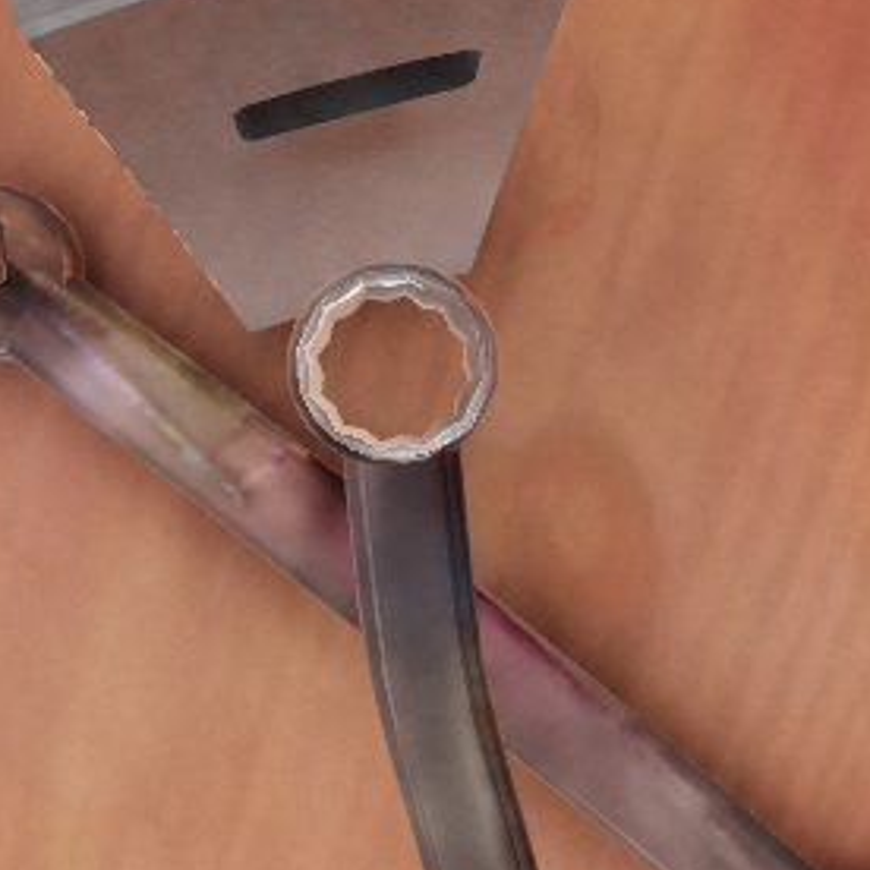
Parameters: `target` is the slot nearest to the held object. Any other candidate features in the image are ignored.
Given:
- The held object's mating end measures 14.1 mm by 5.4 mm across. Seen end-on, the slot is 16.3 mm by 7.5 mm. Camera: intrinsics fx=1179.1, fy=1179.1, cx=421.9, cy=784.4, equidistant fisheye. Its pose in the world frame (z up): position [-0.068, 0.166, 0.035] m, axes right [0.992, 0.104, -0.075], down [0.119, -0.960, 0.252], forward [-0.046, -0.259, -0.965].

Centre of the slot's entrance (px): (357, 94)
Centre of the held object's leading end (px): (365, 268)
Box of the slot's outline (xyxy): [229, 45, 482, 145]
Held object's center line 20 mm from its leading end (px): (444, 547)
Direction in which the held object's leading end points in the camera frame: [-0.27, -0.94, -0.23]
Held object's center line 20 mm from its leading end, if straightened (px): (444, 547)
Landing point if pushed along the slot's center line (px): (323, 126)
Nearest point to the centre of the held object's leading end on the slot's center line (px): (402, 243)
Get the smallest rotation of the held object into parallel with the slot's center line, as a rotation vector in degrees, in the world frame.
[0, 0, 0]
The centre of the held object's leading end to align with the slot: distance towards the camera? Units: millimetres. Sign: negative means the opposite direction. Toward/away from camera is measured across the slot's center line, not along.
4.4
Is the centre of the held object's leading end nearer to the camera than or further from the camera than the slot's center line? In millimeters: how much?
Further, 4.4 mm
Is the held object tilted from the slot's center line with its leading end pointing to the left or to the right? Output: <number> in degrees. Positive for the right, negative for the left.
0
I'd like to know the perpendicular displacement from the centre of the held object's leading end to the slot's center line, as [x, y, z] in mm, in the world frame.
[2.8, 1.1, 4.3]
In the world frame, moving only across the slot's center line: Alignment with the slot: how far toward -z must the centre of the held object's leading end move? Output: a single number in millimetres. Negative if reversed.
-4.3
